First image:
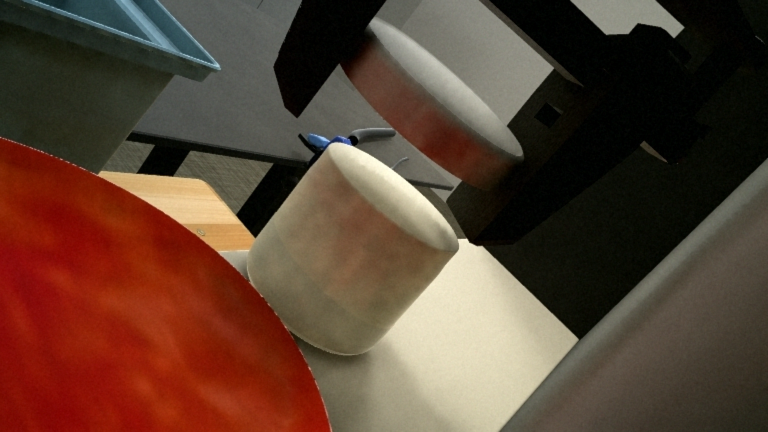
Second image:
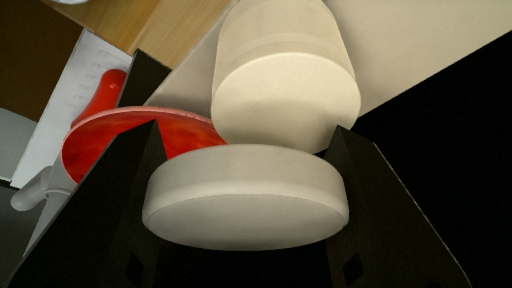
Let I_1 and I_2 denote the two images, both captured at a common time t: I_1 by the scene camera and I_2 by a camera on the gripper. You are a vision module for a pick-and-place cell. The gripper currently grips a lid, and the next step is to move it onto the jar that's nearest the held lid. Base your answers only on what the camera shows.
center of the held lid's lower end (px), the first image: (419, 116)
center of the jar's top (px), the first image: (396, 194)
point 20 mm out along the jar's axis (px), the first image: (450, 129)
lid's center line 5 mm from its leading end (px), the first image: (435, 98)
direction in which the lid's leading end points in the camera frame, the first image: [-0.63, 0.69, 0.36]
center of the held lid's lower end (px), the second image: (246, 193)
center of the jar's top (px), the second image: (284, 118)
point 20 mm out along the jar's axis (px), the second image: (291, 183)
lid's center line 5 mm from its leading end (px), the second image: (246, 213)
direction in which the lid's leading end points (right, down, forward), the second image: [-0.02, -0.84, 0.54]
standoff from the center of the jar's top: 19 mm
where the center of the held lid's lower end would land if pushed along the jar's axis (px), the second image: (247, 133)
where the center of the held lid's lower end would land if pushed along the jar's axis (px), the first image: (366, 183)

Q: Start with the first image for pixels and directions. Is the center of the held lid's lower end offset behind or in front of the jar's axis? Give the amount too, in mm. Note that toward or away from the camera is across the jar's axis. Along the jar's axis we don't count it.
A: in front, 9 mm

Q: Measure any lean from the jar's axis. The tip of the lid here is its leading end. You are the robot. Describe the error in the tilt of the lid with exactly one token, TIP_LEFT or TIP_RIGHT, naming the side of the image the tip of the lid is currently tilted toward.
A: TIP_LEFT

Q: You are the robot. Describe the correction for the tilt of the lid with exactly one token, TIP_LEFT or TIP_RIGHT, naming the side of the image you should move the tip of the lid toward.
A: TIP_RIGHT

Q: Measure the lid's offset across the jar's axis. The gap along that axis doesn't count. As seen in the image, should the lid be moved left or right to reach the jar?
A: Right

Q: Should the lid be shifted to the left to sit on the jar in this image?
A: No

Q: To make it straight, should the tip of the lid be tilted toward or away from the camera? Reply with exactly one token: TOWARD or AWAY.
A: TOWARD
